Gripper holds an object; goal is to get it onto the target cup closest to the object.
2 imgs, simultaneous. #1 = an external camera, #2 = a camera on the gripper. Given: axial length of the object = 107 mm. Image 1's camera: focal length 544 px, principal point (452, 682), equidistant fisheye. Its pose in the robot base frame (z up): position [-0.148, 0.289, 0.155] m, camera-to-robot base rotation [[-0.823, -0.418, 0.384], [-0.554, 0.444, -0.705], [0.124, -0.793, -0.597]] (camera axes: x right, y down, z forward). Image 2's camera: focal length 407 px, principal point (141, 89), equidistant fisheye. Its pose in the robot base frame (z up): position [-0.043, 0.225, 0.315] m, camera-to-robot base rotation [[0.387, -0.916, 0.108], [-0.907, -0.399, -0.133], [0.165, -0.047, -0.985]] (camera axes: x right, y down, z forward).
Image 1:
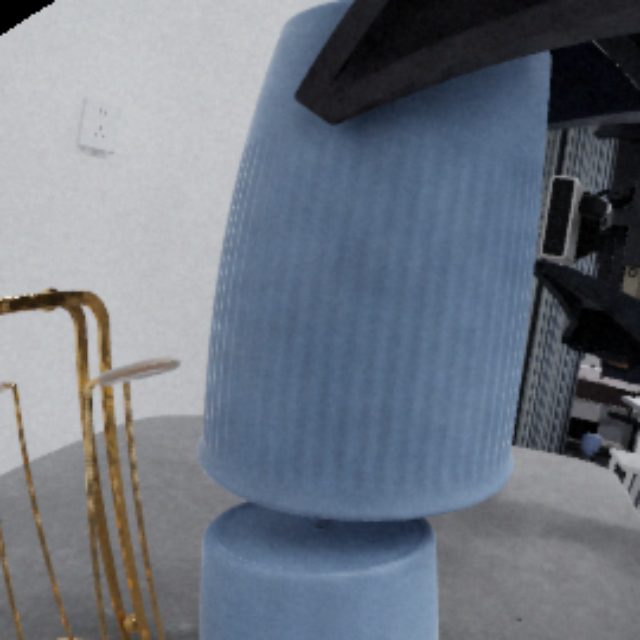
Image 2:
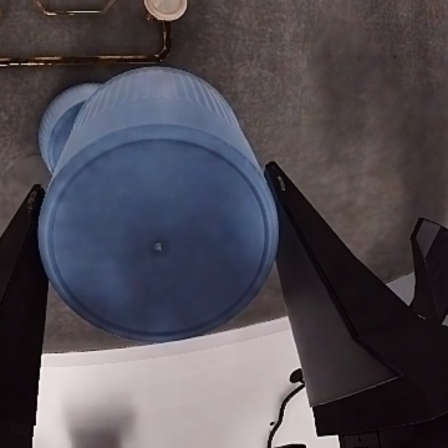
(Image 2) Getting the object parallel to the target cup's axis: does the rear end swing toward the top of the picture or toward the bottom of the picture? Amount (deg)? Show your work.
Leading end at (156, 154)
50 mm back along its center line: (156, 182)
If it were straight, that would be at (183, 169)
The difference has a component of 12.5 px toward the bottom of the picture
At about 2.71 px/mm, that's 12.5 / 2.71 = 4.6 mm
Its rear end leans asin(4.6 / 50) = 5° that way, so its leading end points toward the top of the picture
Final answer: 5 degrees up
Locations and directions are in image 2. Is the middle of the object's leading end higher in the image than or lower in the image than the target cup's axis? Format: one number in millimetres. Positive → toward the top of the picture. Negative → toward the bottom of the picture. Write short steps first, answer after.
Leading end at (156, 154), target cup at (102, 152)
Gap along the axis ≈ 15.9 mm
Pushed straight on, it lands at (149, 151)
Its miss has a component of 0.5 px toward the top of the picture
Scale that way ≈ 1.93 px/mm
Offset = 0.5 / 1.93 = 0.3 mm
Final answer: 0.3
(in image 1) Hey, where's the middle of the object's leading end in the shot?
(356, 440)
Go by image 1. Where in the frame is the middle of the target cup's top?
(319, 523)
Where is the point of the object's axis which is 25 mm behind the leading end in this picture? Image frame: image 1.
(366, 352)
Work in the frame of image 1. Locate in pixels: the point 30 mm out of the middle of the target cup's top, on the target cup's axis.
(323, 400)
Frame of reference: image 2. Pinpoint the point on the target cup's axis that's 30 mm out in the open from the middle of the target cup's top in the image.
(107, 159)
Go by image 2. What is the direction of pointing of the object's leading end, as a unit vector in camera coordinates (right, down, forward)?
[0.03, -0.04, 1.00]
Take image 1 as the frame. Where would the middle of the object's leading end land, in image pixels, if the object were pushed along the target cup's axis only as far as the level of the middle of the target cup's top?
(353, 495)
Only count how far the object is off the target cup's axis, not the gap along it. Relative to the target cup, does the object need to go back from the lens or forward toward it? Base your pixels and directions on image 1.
Forward toward the lens, 23.0 mm.
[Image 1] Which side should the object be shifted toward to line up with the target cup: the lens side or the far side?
the lens side
